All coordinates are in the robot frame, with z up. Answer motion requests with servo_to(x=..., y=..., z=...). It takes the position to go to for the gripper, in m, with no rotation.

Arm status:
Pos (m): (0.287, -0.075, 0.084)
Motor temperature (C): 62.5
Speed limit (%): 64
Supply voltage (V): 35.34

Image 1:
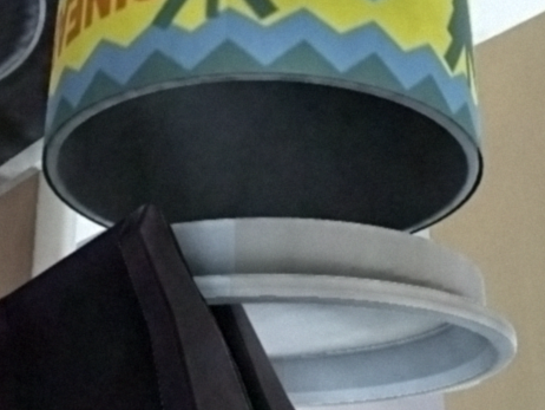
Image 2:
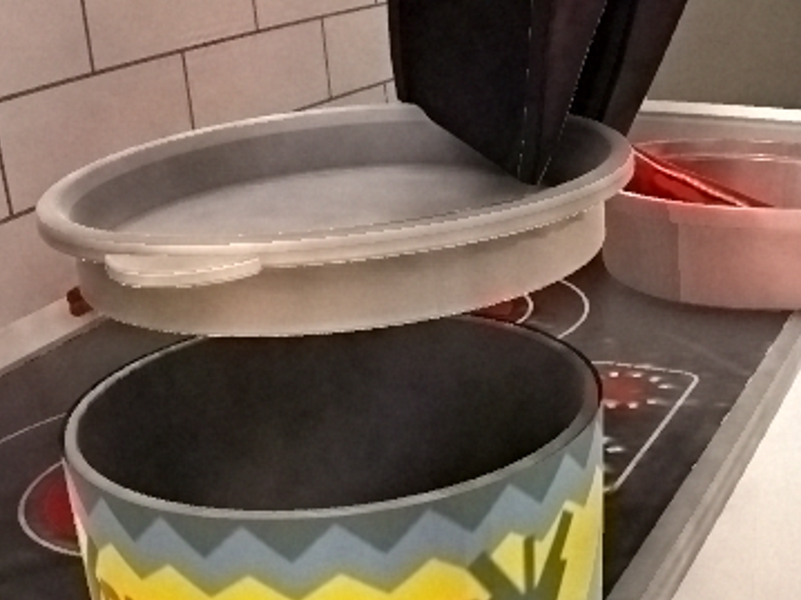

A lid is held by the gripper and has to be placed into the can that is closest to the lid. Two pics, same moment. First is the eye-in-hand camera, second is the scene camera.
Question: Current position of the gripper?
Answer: (0.287, -0.075, 0.084)
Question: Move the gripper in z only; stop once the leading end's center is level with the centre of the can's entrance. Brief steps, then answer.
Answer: Now at (0.287, -0.075, 0.084)
Move by (0.000, 0.000, -0.018)
x: 0.287 + 0.000 = 0.287
y: -0.075 + 0.000 = -0.075
z: 0.084 - 0.018 = 0.066
Answer: servo_to(x=0.287, y=-0.075, z=0.066)
